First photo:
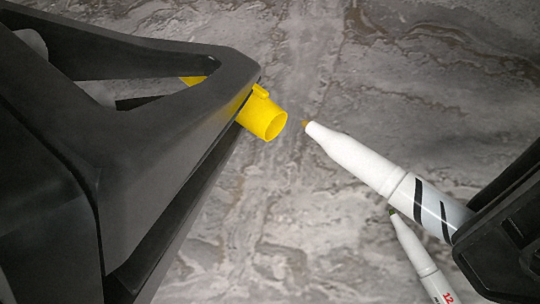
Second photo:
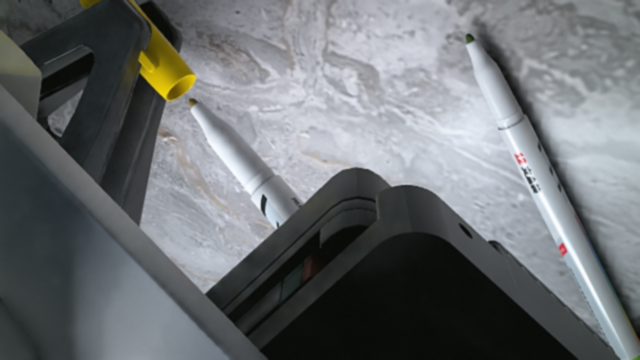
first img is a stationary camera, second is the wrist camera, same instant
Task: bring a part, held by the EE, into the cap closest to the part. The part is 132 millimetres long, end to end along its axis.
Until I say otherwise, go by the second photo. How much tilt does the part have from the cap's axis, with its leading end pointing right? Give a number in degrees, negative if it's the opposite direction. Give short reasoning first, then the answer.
Leading end at (189, 99)
30 mm back along its center line: (259, 180)
If it were straight, that would be at (260, 180)
The difference has a component of 1.2 px left
At about 3.76 px/mm, that's 1.2 / 3.76 = 0.3 mm
Its rear end leans asin(0.3 / 30) = 1° that way, so its leading end points right
=> 1
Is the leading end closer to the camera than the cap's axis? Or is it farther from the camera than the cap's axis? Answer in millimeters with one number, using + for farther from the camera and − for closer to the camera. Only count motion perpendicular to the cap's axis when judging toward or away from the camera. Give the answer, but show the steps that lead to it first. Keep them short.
The second photo: leading end at (189, 99), cap at (181, 87)
The first photo: leading end at (301, 121), cap at (275, 126)
Let g be the gap along the axis, d the offset away from the second photo's camera, and s the offset to the right in the second photo
s ≈ -0.2 mm
In the second photo it looks 3.8 mm out along the axis: 0.93 g + 0.36 d = 3.8
In the first photo it looks -5.7 mm across the axis (down is positive): 0.95 d - 0.32 s = -5.7
Solving: g = 6.4 mm, d = -6.1 mm
=> -6.1
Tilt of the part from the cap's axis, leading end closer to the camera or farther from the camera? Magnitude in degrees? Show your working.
If it were straight, the part would be seen about 70° from end-on
It's seen about 69° from end-on
Its rear end leans 70 - 69 = 1° closer to the camera, so its leading end points farther from the camera
=> 1° farther
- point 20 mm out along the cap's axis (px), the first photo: (328, 164)
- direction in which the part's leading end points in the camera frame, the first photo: [-0.74, -0.55, 0.38]
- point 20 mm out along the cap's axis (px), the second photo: (226, 139)
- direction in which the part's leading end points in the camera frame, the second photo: [-0.65, -0.74, 0.17]
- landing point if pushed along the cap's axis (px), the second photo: (175, 82)
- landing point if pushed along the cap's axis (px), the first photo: (284, 109)
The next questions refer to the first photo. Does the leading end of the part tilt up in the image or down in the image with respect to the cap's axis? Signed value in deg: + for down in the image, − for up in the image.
1
